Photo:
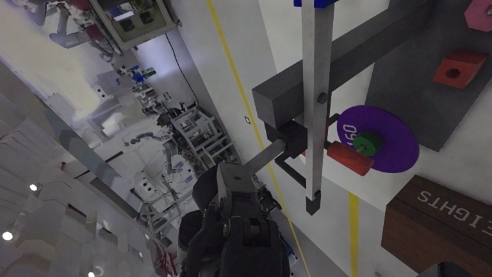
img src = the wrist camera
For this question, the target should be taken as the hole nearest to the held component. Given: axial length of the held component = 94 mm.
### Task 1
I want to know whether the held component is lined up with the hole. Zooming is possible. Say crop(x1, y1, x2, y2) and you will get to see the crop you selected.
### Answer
crop(230, 100, 330, 200)
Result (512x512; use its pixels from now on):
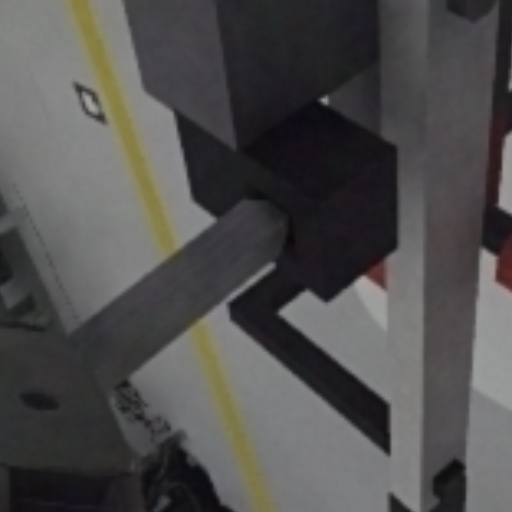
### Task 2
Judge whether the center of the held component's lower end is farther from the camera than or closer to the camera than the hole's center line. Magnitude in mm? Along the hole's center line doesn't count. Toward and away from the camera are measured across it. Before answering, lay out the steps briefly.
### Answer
Leading end at (277, 215), hole at (270, 219)
Gap along the axis ≈ 2.4 mm
Pushed straight in, it lands at (287, 207)
Its miss has a component of 21.0 px closer to the camera
Scale that way ≈ 2.24 px/mm
Offset = 21.0 / 2.24 = 9.4 mm
Answer: 9.4 mm closer
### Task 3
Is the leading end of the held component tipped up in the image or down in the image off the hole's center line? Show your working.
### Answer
Leading end at (277, 215)
30 mm back along its center line: (154, 311)
If it were straight, that would be at (150, 307)
The difference has a component of 5.5 px down in the image
At about 5.76 px/mm, that's 5.5 / 5.76 = 1.0 mm
Its tail end leans asin(1.0 / 30) = 2° that way, so its leading end points up in the image
Answer: Up
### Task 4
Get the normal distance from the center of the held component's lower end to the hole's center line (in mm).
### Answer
9.4
